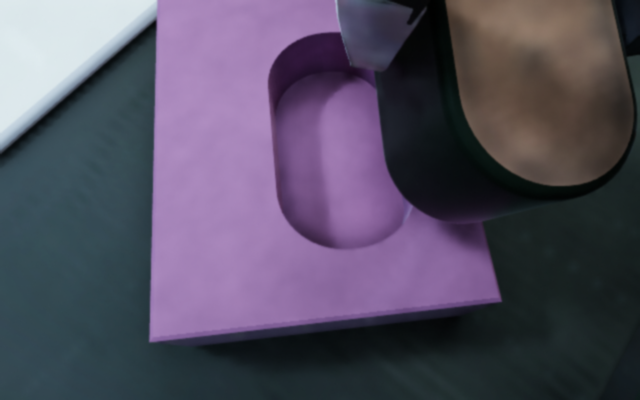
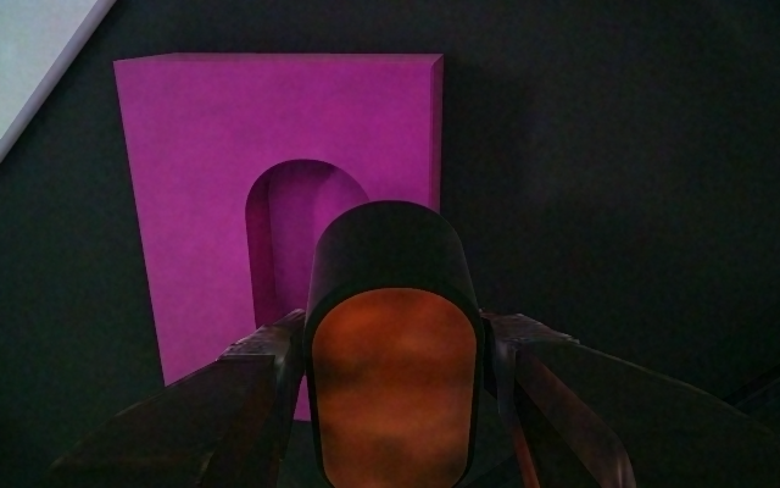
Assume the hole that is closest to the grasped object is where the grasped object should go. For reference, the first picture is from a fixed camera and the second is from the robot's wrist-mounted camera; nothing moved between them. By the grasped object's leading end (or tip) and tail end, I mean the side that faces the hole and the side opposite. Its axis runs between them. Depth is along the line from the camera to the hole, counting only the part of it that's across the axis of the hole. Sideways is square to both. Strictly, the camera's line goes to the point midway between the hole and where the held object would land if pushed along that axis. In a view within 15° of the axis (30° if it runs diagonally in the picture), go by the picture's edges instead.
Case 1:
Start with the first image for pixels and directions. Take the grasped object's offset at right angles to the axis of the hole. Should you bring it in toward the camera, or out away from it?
In toward the camera

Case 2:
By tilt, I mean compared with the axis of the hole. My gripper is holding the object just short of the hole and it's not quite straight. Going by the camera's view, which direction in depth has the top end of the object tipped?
Toward the camera

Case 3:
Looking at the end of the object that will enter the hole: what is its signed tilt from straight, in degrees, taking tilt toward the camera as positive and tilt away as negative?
-6°

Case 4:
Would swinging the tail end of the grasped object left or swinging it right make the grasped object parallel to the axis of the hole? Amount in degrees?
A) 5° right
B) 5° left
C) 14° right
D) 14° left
D
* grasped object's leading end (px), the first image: [444, 87]
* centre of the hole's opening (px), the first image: [338, 130]
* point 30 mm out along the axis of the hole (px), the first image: [341, 64]
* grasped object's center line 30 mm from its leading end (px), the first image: [519, 16]
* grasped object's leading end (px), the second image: [389, 314]
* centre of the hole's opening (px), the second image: [312, 275]
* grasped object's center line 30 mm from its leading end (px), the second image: [394, 398]
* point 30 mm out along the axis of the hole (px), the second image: [279, 324]
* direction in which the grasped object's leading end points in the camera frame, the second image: [-0.04, -0.52, 0.85]
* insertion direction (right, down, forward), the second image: [0.15, -0.35, 0.92]
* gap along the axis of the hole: 19 mm
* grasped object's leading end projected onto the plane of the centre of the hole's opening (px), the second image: [399, 284]
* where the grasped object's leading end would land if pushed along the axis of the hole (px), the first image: [428, 124]
